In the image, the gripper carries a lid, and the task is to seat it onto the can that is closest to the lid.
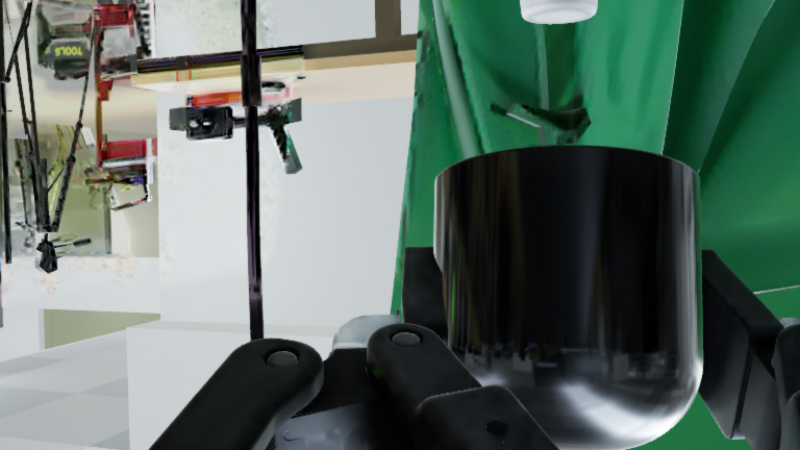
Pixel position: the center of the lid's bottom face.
[563, 185]
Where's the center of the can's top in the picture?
[558, 17]
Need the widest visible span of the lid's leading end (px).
265 px
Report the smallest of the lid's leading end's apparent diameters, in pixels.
72 px
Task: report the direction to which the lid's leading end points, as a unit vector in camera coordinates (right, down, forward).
[0.05, -0.97, 0.22]
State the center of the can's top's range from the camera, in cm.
17.5 cm
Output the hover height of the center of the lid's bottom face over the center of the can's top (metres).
0.0355 m
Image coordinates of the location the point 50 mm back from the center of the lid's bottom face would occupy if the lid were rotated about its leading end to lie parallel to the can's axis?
[566, 423]
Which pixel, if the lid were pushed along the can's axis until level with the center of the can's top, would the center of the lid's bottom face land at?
[560, 13]
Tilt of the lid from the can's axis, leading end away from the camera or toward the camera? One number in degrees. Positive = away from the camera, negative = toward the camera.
15
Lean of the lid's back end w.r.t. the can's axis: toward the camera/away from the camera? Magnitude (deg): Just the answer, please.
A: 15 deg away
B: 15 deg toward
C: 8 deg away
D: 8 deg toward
B
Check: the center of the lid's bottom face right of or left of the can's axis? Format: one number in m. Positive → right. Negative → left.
0.0004
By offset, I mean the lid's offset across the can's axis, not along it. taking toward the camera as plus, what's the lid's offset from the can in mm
+2.8 mm
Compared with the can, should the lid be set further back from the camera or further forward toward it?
Further back
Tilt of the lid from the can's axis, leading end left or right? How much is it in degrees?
Right, 1 deg
